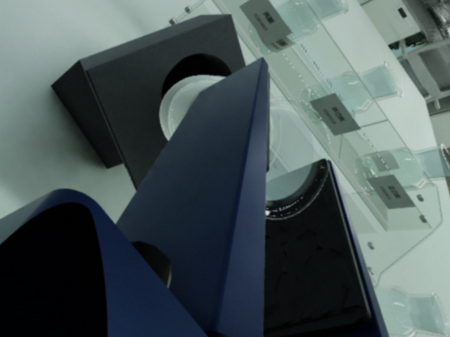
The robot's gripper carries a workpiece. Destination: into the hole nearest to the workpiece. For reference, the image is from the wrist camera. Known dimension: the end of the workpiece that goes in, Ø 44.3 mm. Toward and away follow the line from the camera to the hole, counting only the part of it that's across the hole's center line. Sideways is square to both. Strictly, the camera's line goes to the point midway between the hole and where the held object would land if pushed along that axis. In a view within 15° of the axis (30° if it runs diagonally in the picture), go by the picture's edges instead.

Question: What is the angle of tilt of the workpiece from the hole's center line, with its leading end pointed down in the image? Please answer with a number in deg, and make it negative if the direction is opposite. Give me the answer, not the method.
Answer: 3

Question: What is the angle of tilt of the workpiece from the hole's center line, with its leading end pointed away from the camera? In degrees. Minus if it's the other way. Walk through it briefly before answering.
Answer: Leading end at (197, 113)
50 mm back along its center line: (231, 131)
If it were straight, that would be at (245, 145)
The difference has a component of 18.2 px closer to the camera
At about 1.92 px/mm, that's 18.2 / 1.92 = 9.5 mm
Its tail end leans asin(9.5 / 50) = 11° that way, so its leading end points farther from the camera
So: 11

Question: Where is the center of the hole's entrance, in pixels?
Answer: (200, 93)

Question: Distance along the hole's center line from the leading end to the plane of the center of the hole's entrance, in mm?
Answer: 5.7 mm

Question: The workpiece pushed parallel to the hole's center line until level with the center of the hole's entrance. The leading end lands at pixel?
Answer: (193, 110)
